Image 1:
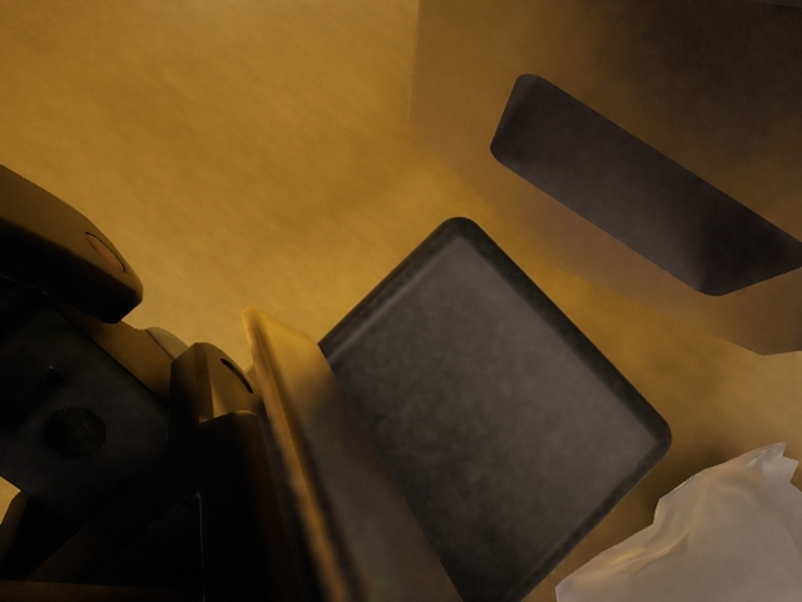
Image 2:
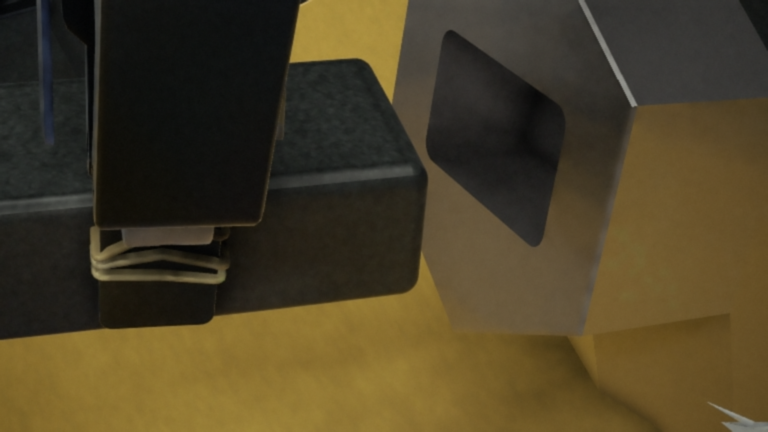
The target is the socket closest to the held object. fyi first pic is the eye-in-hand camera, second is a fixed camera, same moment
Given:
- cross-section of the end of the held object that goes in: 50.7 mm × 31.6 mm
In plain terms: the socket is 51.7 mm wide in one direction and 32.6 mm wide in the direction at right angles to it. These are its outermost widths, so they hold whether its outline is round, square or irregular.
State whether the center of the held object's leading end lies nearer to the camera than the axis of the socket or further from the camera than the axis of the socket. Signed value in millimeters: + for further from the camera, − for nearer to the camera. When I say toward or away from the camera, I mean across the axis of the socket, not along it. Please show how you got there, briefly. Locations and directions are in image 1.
Image 1: leading end at [551, 319], socket at [628, 198]
Image 2: leading end at [395, 170], socket at [490, 134]
Let g be the gap along the axis, d the offset away from image 1's camera, and s the offset to the right in image 1
s ≈ 0.0 mm
In image 1 it looks 23.8 mm out along the axis: 0.89 g + 0.46 d = 23.8
In image 2 it looks 6.2 mm across the axis (down is positive): 0.95 d + 0.3 s = 6.2
Solving: g = 23.4 mm, d = 6.5 mm
Answer: 6.5
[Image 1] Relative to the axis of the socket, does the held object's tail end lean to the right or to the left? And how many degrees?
13° left
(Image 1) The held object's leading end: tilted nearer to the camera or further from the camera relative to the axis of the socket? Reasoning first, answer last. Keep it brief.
If it were straight, the held object would be seen about 75° from end-on
It's seen about 80° from end-on
Its tail end leans 80 - 75 = 5° further from the camera, so its leading end points nearer to the camera
Answer: Nearer
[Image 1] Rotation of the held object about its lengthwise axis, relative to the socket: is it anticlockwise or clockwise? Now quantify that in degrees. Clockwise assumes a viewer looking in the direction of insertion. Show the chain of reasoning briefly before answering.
Across its leading end, its midline runs from [455, 219] to [645, 418]
Matched to the socket, that would run from [453, 222] to [652, 421]
So it's rolled about 7° clockwise
Answer: 7° clockwise
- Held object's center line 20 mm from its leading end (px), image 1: [468, 400]
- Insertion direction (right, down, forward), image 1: [0.56, -0.81, 0.16]
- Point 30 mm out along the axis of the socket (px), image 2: [371, 143]
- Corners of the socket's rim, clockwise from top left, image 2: [445, 24], [570, 112], [539, 253], [422, 153]
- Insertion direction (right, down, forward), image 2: [0.88, -0.09, 0.47]
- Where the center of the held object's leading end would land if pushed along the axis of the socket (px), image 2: [487, 162]
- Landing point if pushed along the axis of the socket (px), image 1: [619, 213]
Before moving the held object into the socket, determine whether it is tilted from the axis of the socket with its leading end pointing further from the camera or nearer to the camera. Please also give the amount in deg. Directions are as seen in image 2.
13° nearer
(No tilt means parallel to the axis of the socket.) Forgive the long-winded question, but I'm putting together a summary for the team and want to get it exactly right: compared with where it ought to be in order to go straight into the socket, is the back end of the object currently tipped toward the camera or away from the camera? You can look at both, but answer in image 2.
Away
